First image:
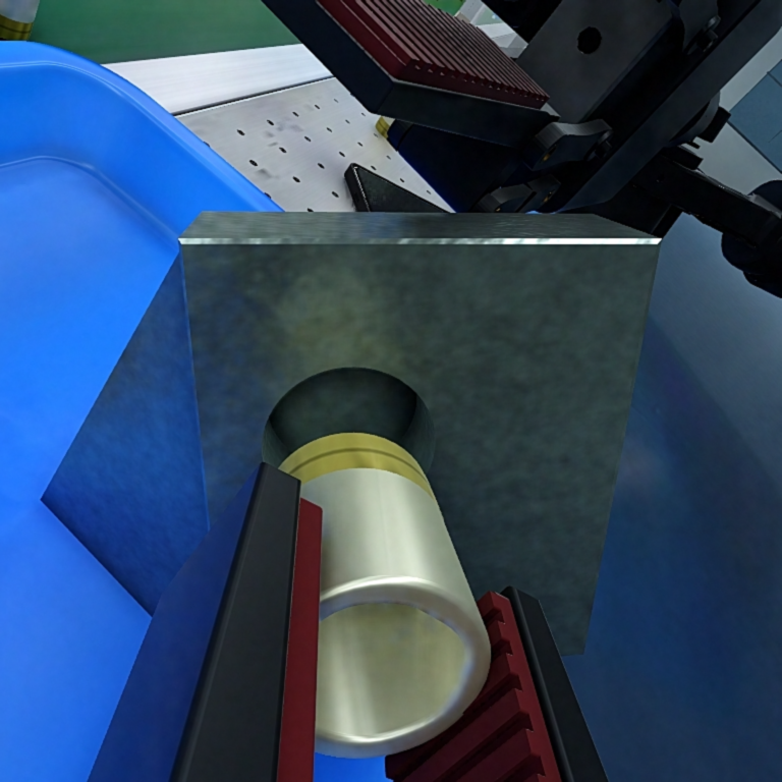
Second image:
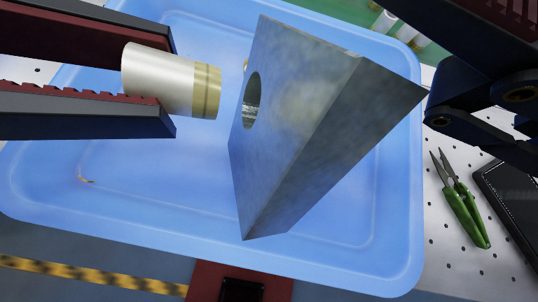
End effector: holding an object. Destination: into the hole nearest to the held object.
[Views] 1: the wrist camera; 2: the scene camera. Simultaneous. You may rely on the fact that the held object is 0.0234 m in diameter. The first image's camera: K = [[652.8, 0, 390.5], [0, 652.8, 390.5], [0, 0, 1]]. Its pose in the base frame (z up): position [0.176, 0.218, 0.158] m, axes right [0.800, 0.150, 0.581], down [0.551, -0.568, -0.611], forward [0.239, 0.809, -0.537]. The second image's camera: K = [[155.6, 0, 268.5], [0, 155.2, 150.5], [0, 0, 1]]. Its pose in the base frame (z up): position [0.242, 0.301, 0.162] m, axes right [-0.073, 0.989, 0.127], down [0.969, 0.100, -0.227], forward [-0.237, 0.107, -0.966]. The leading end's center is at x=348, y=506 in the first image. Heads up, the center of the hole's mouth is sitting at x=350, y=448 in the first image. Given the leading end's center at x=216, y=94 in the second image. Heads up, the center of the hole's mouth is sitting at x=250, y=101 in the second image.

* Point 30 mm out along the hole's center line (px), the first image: x=369, y=568
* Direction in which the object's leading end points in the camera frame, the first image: [-0.15, -0.39, 0.91]
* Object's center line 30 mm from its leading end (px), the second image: x=133, y=77
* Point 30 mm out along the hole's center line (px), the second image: x=180, y=87
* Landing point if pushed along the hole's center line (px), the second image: x=249, y=101
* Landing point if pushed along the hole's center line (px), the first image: x=340, y=452
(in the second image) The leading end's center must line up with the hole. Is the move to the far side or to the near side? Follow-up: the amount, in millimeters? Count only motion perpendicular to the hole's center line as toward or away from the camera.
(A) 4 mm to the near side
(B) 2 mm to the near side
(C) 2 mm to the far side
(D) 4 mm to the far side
B
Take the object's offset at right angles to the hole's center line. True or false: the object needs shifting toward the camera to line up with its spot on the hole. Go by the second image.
True
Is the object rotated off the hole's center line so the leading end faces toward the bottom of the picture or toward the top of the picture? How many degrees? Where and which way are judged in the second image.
0°
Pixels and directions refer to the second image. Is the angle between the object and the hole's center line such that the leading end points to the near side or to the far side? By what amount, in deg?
Far side, 1°
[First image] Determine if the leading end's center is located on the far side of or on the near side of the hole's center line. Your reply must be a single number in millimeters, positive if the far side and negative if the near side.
1
